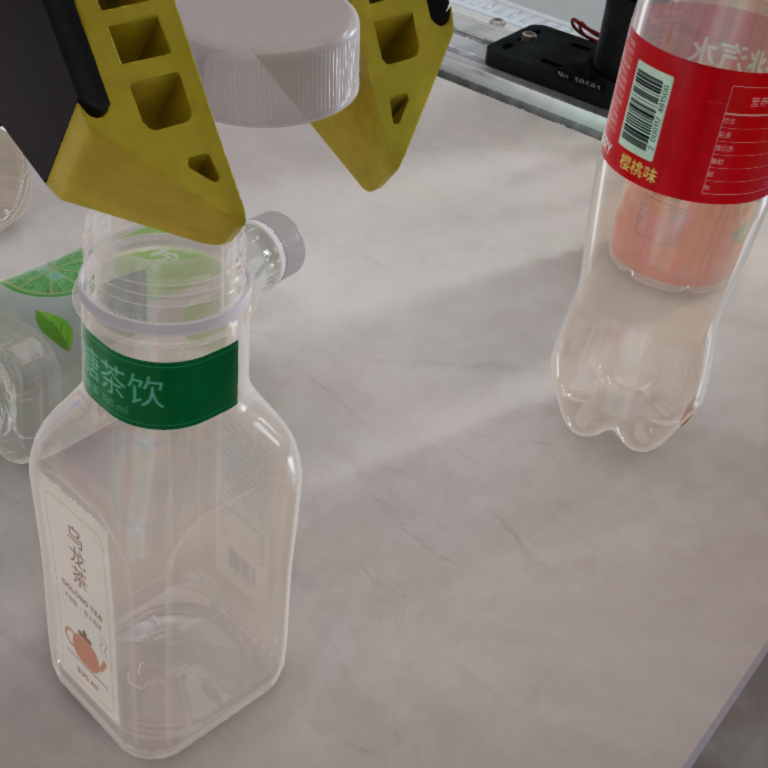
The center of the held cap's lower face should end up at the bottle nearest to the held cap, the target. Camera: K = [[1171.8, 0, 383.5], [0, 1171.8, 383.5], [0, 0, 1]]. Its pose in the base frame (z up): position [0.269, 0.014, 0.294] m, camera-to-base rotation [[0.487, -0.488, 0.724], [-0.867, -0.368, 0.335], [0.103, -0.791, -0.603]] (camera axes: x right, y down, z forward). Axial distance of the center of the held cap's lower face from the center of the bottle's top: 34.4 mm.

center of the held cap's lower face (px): (263, 83)
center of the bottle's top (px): (165, 222)
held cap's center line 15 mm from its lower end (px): (262, 15)
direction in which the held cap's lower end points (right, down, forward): [-0.05, 0.77, 0.63]
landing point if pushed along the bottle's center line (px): (257, 225)
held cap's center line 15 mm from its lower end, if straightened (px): (267, 14)

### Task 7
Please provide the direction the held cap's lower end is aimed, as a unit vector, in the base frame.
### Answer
[0.06, -0.03, -1.00]

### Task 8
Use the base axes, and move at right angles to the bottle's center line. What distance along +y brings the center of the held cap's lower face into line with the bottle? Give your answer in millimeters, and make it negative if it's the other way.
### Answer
16.9

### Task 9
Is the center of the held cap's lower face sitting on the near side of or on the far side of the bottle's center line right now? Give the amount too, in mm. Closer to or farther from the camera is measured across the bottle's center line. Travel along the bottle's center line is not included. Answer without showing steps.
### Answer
far side, 0.1 mm

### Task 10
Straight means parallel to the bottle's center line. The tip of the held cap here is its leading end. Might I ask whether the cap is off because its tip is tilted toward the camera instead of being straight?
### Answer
No

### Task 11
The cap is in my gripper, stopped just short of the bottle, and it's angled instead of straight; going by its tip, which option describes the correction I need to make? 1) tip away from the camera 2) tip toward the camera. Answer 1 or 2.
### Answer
2

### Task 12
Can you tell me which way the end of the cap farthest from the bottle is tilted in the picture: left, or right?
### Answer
Left

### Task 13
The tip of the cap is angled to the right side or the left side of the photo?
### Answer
It is angled to the right side.

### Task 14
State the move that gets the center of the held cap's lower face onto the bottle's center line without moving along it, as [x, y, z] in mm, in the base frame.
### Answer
[-12.2, 16.9, 0.0]
